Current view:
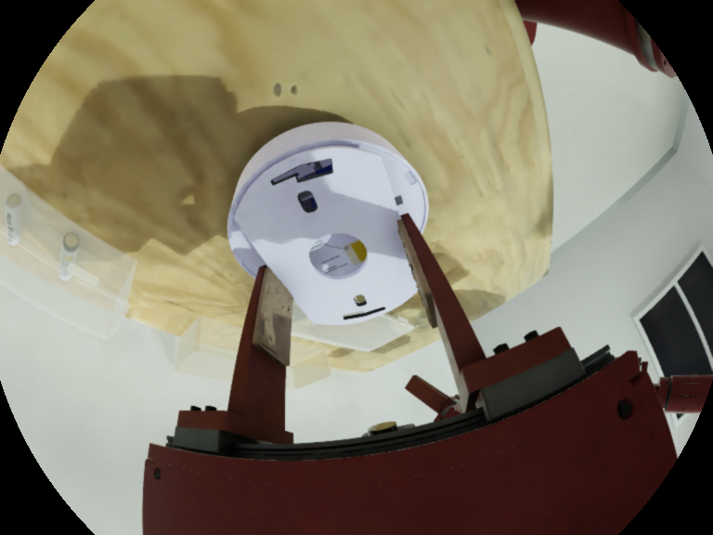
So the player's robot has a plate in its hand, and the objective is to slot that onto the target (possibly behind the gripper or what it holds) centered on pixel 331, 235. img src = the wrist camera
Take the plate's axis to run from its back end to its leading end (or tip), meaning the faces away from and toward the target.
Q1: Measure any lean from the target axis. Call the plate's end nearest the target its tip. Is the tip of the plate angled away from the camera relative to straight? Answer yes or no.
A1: yes

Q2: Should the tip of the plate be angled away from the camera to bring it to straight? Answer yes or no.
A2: no

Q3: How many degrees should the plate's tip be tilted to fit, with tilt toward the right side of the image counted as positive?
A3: -7°

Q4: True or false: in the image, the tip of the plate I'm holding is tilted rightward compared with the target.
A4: True
